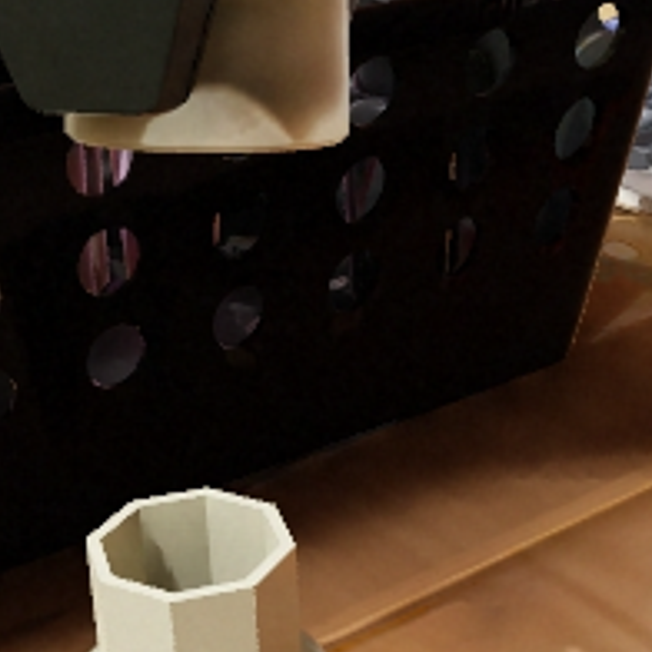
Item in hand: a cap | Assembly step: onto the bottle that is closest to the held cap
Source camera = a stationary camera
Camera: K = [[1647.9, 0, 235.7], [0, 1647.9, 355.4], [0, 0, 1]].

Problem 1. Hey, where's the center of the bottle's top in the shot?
(190, 541)

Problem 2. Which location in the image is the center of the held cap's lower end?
(207, 142)

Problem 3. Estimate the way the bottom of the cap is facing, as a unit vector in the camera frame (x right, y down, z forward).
[0.00, 0.98, 0.20]

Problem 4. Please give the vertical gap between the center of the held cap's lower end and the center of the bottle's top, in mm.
43.5

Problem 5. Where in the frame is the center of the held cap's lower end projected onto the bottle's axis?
(157, 151)

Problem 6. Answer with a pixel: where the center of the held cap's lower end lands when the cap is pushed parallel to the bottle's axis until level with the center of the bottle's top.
(235, 530)

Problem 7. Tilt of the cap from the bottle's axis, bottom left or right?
left

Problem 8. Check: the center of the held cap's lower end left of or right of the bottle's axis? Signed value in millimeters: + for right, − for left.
4.9

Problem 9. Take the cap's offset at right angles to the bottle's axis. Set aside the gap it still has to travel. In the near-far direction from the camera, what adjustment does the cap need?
Move it nearer the camera.

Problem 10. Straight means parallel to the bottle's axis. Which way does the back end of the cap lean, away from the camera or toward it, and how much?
Away from the camera, 14 degrees.

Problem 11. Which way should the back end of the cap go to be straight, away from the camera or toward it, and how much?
Toward the camera, 14 degrees.
